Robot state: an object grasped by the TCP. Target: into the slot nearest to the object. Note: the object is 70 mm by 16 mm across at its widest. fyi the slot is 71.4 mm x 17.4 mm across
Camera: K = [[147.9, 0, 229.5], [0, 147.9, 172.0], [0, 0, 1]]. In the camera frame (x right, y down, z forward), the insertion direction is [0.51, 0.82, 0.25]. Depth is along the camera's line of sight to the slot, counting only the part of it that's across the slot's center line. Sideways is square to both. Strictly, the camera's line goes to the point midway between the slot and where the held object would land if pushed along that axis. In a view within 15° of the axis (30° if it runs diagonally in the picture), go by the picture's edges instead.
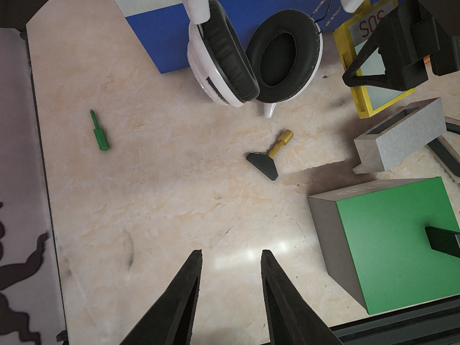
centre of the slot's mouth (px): (392, 121)
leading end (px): (386, 105)
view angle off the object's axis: 75 degrees
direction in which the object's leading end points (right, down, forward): [0.50, 0.83, 0.24]
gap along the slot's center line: 23.3 mm
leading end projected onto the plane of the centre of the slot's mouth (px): (390, 120)
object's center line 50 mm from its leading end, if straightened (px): (377, 69)

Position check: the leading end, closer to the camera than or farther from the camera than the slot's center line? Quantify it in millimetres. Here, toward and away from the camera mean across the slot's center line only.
Unclear from this view: probably between 1.0 mm closer and 16.0 mm farther. I'd look again from closer, or from another side.

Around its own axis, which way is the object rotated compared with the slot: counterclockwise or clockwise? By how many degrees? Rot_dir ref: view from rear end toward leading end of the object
clockwise, 4 degrees

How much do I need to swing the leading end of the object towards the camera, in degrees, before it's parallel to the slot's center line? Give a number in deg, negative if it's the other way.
-1

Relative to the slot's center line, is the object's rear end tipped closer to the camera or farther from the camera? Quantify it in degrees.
farther, 1 degree
